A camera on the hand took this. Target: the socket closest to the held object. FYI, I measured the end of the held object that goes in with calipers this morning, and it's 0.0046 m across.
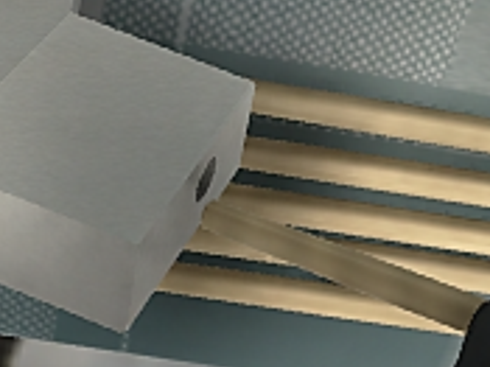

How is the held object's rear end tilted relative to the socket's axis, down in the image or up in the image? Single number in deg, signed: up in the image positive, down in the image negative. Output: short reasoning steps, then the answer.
Leading end at [204, 212]
30 mm back along its center line: [416, 293]
If it were straight, that would be at [416, 296]
The difference has a component of 2.6 px up in the image
At about 7.83 px/mm, that's 2.6 / 7.83 = 0.3 mm
Its rear end leans asin(0.3 / 30) = 1° that way, so its leading end points down in the image
Final answer: 1

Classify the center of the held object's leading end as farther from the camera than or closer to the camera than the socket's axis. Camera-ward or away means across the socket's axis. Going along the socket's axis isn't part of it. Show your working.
Leading end at [204, 212], socket at [206, 179]
Gap along the axis ≈ 2.1 mm
Pushed straight in, it lands at [189, 206]
Its miss has a component of 4.7 px closer to the camera
Scale that way ≈ 1.71 px/mm
Offset = 4.7 / 1.71 = 2.7 mm
Final answer: closer

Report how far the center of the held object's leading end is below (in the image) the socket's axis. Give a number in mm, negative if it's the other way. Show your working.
Leading end at [204, 212], socket at [206, 179]
Gap along the axis ≈ 2.1 mm
Pushed straight in, it lands at [189, 206]
Its miss has a component of 31.2 px down in the image
Scale that way ≈ 7.58 px/mm
Offset = 31.2 / 7.58 = 4.1 mm
Final answer: 4.1

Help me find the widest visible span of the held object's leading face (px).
32 px

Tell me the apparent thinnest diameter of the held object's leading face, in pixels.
9 px

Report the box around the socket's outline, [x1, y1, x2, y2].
[195, 157, 216, 202]

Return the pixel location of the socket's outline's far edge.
[210, 181]

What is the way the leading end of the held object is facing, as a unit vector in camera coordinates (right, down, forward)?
[-0.93, -0.33, 0.17]
